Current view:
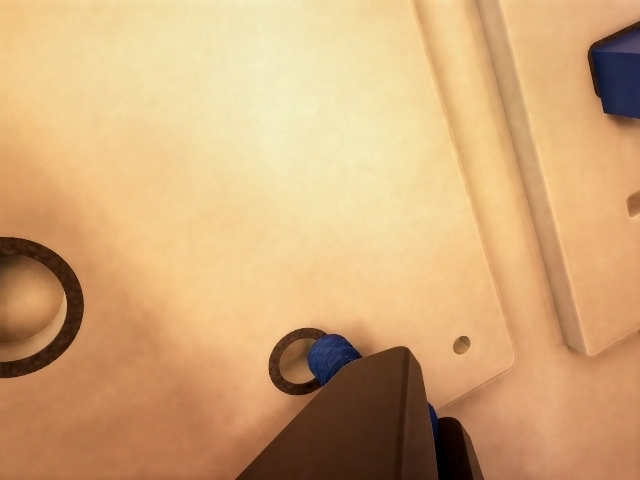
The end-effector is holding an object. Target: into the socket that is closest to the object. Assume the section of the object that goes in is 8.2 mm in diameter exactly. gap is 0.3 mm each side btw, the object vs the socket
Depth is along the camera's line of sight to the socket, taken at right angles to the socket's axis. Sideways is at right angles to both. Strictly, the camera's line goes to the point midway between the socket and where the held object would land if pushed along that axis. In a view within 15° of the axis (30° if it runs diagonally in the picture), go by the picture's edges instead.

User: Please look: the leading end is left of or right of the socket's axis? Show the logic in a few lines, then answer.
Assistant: Leading end at (328, 354), socket at (303, 361)
Gap along the axis ≈ 1.1 mm
Pushed straight in, it lands at (326, 352)
Its miss has a component of 23.4 px right
Scale that way ≈ 5.77 px/mm
Offset = 23.4 / 5.77 = 4.1 mm
=> Right
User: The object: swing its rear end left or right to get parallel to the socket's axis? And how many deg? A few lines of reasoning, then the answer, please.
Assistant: Leading end at (328, 354)
10 mm back along its center line: (350, 380)
If it were straight, that would be at (350, 379)
The difference has a component of 1.4 px left
At about 6.19 px/mm, that's 1.4 / 6.19 = 0.2 mm
Its rear end leans asin(0.2 / 10) = 1° that way, so its leading end points right
=> Right, 1°
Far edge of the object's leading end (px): (341, 369)
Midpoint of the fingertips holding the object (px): (396, 391)
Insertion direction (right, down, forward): [-0.36, -0.26, 0.90]
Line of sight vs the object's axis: 33°
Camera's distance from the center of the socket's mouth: 13.4 cm
